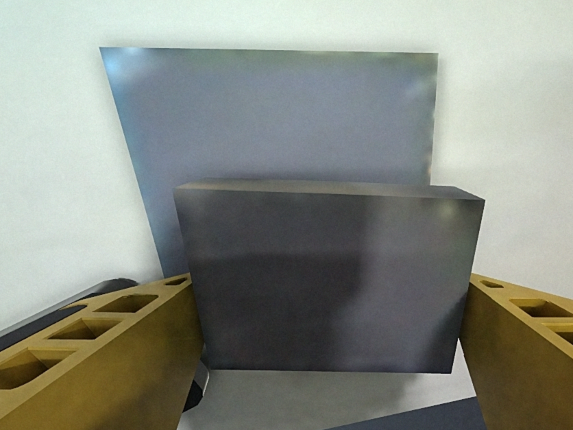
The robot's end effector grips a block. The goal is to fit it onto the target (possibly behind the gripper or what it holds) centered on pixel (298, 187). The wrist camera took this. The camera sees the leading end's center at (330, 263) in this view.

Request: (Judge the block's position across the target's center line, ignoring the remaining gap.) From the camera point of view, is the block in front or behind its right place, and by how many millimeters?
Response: Behind, 31.5 mm
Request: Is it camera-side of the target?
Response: No.
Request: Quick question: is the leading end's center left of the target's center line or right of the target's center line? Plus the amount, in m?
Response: Right, 0.0006 m
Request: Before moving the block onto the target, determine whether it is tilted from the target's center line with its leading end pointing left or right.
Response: Right
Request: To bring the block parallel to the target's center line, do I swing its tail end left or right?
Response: Right
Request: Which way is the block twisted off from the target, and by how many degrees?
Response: Clockwise, 3°
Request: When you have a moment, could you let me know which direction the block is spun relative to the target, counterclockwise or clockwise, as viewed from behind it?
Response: Clockwise
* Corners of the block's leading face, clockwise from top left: (205, 177), (457, 180), (430, 333), (227, 330)
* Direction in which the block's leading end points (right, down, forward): [0.01, -0.32, 0.95]
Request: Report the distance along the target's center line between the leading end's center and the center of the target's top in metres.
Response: Can't tell exactly when looking along the axis: probably 0.0100 to 0.0210 m. A look from the side would settle it.
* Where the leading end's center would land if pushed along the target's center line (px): (325, 251)
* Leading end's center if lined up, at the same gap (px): (300, 192)
